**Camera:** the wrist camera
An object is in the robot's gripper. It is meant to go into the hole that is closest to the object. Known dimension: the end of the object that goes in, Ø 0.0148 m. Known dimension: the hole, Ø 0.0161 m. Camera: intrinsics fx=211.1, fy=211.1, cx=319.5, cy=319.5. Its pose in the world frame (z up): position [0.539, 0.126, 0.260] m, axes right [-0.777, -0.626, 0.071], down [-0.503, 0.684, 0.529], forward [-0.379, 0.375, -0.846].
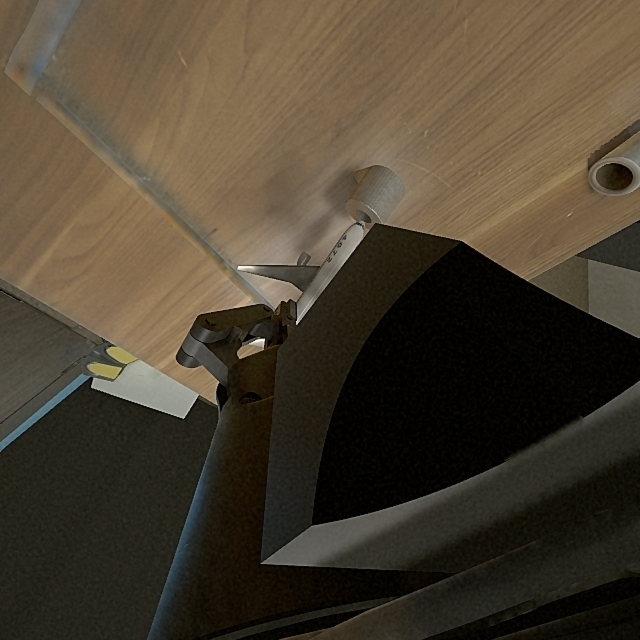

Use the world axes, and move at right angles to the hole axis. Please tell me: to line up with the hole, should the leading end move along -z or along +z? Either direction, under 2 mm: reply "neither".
neither
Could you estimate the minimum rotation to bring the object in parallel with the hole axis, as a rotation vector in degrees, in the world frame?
[4, 0, -1]
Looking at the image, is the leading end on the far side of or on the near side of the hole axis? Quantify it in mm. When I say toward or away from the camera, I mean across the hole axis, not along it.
0.3 mm to the far side
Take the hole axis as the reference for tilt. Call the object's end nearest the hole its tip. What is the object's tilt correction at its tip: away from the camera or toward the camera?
The tip needs 4° away from the camera.
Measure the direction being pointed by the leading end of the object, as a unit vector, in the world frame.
[0.02, -0.97, -0.25]
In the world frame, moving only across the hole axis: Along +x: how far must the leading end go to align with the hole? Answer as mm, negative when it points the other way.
1.9
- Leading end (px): (363, 220)
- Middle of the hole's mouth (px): (363, 216)
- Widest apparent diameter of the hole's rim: 19 px
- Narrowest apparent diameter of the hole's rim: 8 px
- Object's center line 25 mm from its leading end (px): (345, 246)
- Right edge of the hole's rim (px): (371, 222)
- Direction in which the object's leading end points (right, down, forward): [0.57, -0.80, -0.16]
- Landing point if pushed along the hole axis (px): (365, 218)
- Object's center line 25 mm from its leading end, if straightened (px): (346, 245)
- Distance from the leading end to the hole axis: 1.9 mm
